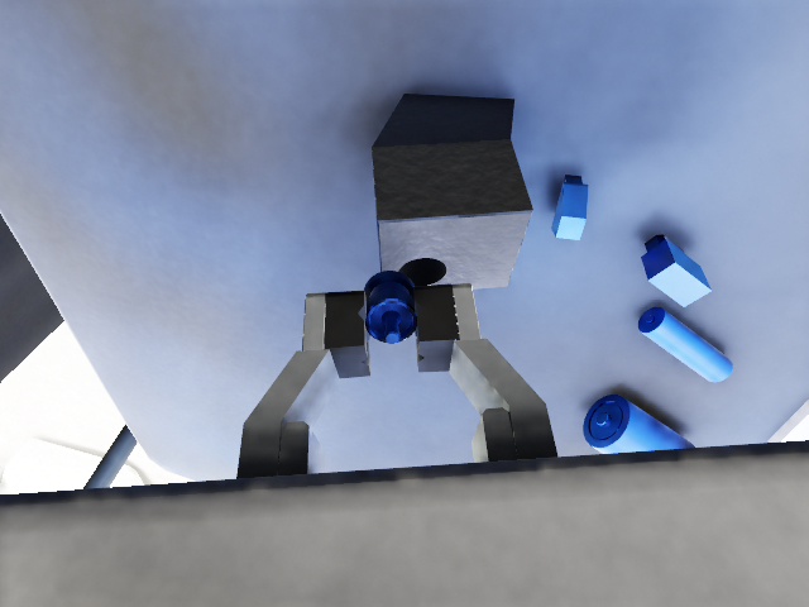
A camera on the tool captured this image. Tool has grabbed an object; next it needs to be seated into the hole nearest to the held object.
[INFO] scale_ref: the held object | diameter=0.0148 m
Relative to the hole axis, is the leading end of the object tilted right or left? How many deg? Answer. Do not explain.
0°
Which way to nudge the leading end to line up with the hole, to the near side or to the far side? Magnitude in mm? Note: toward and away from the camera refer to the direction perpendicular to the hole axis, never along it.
far side, 16.2 mm
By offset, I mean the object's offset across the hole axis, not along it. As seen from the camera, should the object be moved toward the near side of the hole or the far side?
far
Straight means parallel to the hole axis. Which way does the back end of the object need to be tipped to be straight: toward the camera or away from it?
The back end needs to be tipped away from the camera.
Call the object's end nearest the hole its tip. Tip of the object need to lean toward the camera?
Yes
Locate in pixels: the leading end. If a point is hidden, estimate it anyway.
(389,292)
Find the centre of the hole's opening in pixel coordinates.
(422,272)
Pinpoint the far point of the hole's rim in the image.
(423,286)
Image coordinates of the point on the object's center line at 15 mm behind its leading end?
(391,321)
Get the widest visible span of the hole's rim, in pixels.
49 px
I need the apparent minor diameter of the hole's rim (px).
28 px
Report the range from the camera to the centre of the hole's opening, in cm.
15.5 cm
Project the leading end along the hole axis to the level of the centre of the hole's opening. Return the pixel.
(385,245)
